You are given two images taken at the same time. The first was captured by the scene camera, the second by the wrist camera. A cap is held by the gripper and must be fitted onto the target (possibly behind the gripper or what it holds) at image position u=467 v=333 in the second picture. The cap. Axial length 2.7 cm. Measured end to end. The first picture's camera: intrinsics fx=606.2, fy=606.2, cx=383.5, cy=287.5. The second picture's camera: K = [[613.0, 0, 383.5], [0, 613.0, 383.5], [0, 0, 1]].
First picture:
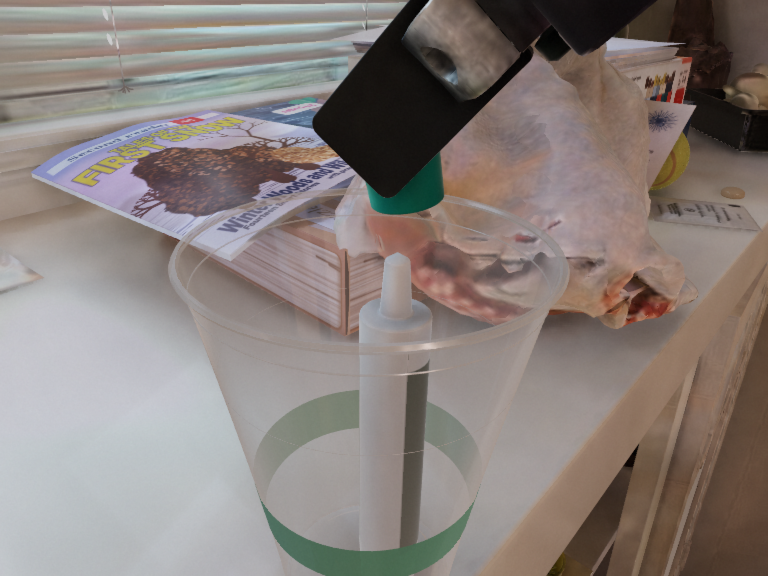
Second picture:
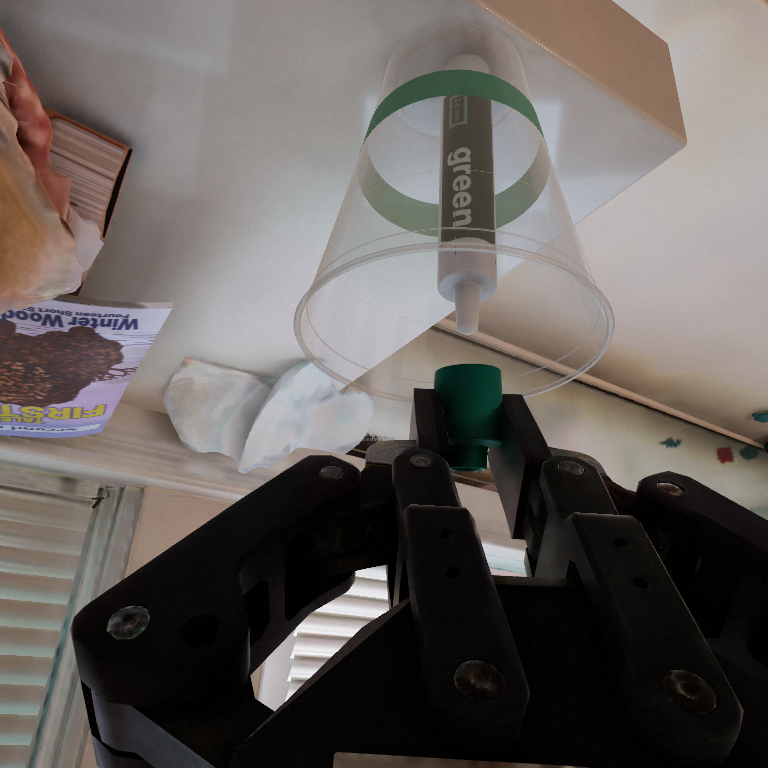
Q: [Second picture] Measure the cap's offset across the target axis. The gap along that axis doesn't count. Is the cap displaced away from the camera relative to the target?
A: No

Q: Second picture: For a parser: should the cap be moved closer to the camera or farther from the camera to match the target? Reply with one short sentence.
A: It should be moved farther from the camera.

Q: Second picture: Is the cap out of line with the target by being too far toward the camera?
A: Yes

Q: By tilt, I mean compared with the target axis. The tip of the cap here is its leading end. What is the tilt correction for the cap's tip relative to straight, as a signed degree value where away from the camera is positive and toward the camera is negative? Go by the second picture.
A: +11.1°
